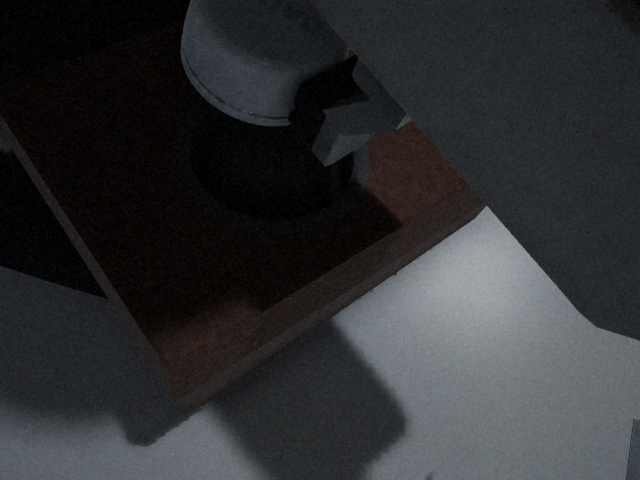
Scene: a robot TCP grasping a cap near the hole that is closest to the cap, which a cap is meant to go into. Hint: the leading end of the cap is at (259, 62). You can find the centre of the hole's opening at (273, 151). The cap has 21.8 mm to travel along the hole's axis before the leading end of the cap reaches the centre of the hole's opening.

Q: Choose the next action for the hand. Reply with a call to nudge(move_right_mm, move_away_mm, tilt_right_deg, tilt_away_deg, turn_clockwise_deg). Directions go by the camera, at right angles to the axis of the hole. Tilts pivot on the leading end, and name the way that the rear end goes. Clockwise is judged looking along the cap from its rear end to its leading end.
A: nudge(5.6, -10.7, -11, 5, 0)
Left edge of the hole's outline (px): (190, 143)
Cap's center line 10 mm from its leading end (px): (268, 35)
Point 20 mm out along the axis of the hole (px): (278, 100)
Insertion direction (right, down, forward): [-0.13, 0.53, 0.84]
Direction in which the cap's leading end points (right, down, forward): [-0.31, 0.43, 0.85]
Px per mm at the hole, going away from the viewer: 2.8
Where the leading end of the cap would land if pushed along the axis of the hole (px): (255, 120)
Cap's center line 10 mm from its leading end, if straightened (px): (261, 31)
